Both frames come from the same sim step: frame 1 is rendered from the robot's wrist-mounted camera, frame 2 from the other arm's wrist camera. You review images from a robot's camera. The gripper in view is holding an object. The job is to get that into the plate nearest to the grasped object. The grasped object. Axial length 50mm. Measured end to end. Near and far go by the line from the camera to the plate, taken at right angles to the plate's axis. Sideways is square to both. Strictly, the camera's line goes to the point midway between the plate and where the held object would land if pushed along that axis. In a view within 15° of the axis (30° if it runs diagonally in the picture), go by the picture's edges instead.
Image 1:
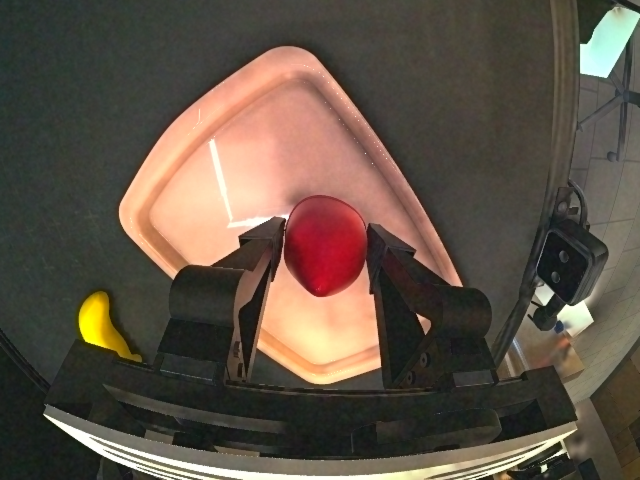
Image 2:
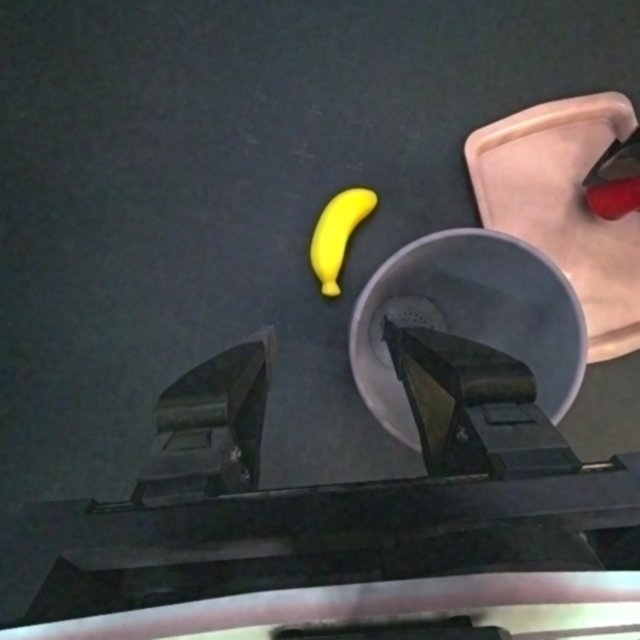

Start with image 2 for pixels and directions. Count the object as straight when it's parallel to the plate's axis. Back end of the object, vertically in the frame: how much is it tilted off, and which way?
4.5°, up
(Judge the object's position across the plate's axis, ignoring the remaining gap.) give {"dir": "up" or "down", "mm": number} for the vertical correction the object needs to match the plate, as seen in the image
{"dir": "down", "mm": 18}
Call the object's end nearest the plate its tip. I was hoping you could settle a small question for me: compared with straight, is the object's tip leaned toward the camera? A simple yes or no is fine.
Yes
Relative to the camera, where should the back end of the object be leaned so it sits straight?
Toward the camera
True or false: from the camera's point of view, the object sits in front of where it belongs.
False
